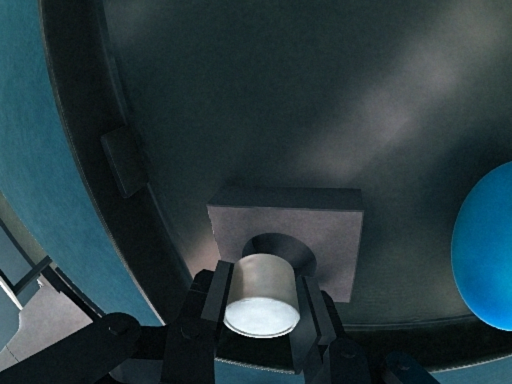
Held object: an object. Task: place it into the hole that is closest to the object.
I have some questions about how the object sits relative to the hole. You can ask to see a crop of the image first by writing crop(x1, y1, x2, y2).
crop(190, 180, 380, 370)
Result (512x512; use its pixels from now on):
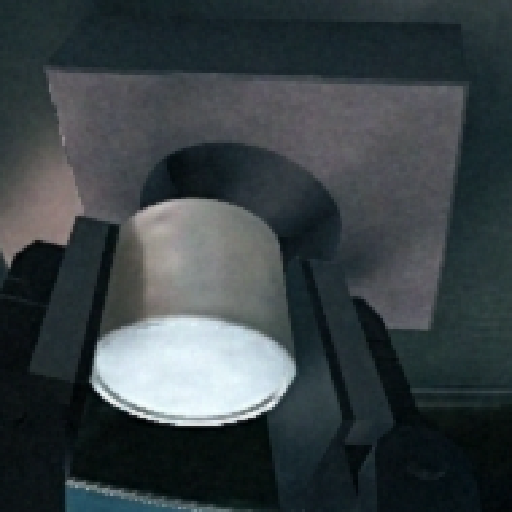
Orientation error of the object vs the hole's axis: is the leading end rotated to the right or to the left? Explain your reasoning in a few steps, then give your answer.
Leading end at [196, 256]
20 mm back along its center line: [191, 356]
If it were straight, that would be at [160, 351]
The difference has a component of 30.7 px to the right
At about 6.92 px/mm, that's 30.7 / 6.92 = 4.4 mm
Its back end leans asin(4.4 / 20) = 13° that way, so its leading end points to the left
So: Left
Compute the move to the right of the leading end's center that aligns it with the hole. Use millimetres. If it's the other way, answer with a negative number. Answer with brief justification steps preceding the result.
Leading end at [196, 256], hole at [238, 224]
Gap along the axis ≈ 5.7 mm
Pushed straight in, it lands at [205, 232]
Its miss has a component of 28.5 px to the left
Scale that way ≈ 5.94 px/mm
Offset = 28.5 / 5.94 = 4.8 mm
So: 4.8
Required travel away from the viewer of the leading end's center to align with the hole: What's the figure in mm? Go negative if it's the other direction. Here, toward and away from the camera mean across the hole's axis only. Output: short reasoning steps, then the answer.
Leading end at [196, 256], hole at [238, 224]
Gap along the axis ≈ 5.7 mm
Pushed straight in, it lands at [205, 232]
Its miss has a component of 18.1 px away from the viewer
Scale that way ≈ 4.06 px/mm
Offset = 18.1 / 4.06 = 4.5 mm
So: -4.5
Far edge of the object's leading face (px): [181, 305]
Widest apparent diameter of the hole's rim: 206 px
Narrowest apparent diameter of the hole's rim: 144 px
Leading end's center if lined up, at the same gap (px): [230, 248]
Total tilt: 13°
